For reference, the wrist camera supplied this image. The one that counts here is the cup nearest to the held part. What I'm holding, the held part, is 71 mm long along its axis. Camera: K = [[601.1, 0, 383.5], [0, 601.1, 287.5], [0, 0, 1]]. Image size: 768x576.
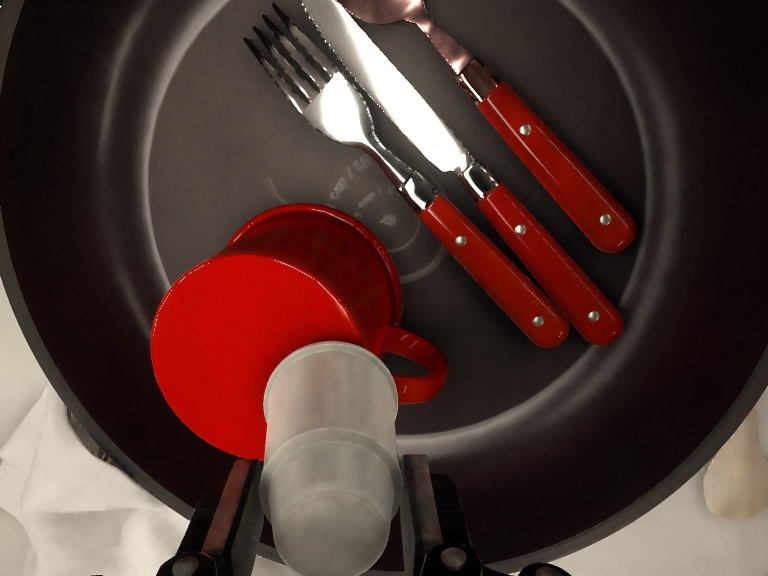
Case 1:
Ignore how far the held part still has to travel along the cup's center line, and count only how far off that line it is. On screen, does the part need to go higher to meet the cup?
Yes
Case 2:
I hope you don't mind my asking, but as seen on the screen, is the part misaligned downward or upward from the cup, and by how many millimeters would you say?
Downward, 10.8 mm
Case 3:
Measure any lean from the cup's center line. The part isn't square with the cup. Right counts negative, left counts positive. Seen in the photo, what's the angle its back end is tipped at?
-12.4°
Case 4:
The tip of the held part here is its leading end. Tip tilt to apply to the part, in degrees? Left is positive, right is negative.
-12.4°
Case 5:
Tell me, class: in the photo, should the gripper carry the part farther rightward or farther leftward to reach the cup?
It should carry it farther leftward.
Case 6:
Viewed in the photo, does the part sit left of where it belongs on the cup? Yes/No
No
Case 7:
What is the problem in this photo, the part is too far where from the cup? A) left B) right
B
